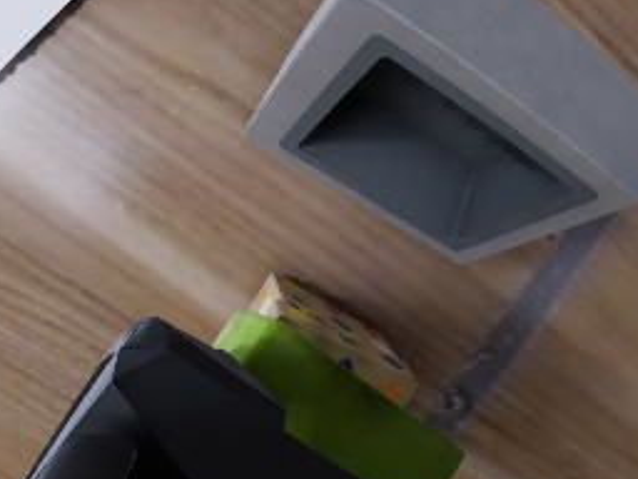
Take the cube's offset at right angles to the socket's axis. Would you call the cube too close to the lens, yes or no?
No

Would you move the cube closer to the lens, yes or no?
Yes

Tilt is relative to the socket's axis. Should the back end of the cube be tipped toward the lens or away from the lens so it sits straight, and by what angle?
Toward the lens, 7.3°

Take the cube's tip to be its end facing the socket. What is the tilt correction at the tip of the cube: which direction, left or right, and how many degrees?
Left, 12.9°

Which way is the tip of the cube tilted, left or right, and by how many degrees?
Right, 12.9 degrees

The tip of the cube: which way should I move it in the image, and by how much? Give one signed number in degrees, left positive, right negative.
12.9°
